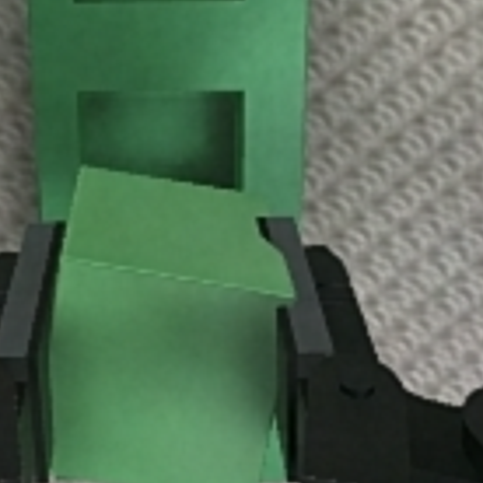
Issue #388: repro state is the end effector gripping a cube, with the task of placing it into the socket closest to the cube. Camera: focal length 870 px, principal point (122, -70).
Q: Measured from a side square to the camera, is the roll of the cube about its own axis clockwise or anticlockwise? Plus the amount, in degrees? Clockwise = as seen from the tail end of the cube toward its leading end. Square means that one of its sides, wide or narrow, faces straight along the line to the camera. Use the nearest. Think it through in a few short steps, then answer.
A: Across its leading end, its midline runs from (67, 251) to (251, 282)
Square to the camera, that would run from (66, 265) to (252, 268)
So it's rolled about 9° clockwise
Final answer: clockwise, 9°

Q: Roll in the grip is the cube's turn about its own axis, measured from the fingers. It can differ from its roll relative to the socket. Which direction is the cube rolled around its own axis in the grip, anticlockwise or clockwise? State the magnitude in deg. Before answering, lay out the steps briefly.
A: Across its leading end, its midline runs from (67, 251) to (251, 282)
Square in the fingers, that would run from (66, 269) to (252, 265)
So it's rolled about 11° clockwise
Final answer: clockwise, 11°

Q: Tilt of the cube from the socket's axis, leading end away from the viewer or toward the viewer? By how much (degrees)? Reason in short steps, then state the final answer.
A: Leading end at (159, 267)
30 mm back along its center line: (159, 362)
If it were straight, that would be at (160, 386)
The difference has a component of 22.0 px toward the viewer
At about 5.21 px/mm, that's 22.0 / 5.21 = 4.2 mm
Its tail end leans asin(4.2 / 30) = 8° that way, so its leading end points away from the viewer
Final answer: away, 8°

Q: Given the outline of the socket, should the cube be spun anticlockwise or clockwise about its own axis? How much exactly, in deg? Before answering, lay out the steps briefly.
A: Across its leading end, its midline runs from (67, 251) to (251, 282)
Matched to the socket, that would run from (66, 266) to (252, 267)
So it's rolled about 10° clockwise
Final answer: anticlockwise, 10°

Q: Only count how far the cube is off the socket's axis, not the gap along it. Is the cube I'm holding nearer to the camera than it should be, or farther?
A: It's farther than it should be.

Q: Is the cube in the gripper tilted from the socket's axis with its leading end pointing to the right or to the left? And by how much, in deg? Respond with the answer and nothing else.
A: 0°
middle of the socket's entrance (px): (161, 165)
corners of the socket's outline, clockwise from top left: (76, 91), (244, 89), (242, 236), (82, 237)
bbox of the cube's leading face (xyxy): [54, 163, 267, 367]
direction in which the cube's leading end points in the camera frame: [0.04, -0.12, 0.99]
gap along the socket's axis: 34.0 mm
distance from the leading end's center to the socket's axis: 2.2 mm
